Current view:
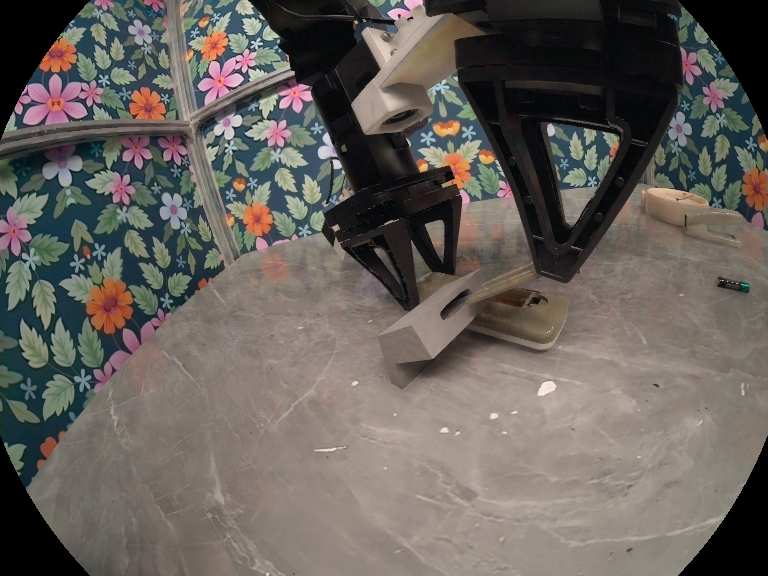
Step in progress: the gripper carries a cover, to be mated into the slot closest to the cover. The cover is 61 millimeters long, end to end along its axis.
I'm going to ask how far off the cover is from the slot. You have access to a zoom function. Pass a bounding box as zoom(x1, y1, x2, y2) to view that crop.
zoom(390, 240, 550, 400)
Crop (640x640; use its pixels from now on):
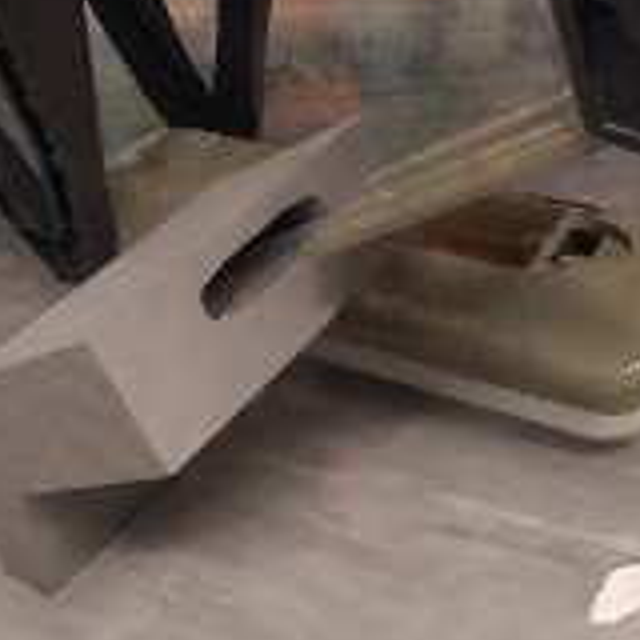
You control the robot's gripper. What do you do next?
Tilt the cover's tail end 5 degrees toward the viewer, pivoting on its leading end. Shift the cover 1.4 mm toward the bottom of the picture and 10.6 mm toward the viewer. Then slide it straight in.
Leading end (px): (339, 216)
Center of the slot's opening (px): (268, 254)
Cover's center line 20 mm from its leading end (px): (459, 168)
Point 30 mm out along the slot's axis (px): (443, 187)
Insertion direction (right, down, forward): [-0.46, 0.29, 0.84]
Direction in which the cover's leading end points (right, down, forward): [-0.52, 0.30, 0.80]
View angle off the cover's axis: 53 degrees
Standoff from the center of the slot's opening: 4.5 mm
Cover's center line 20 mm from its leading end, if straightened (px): (453, 170)
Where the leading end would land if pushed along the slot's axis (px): (316, 225)
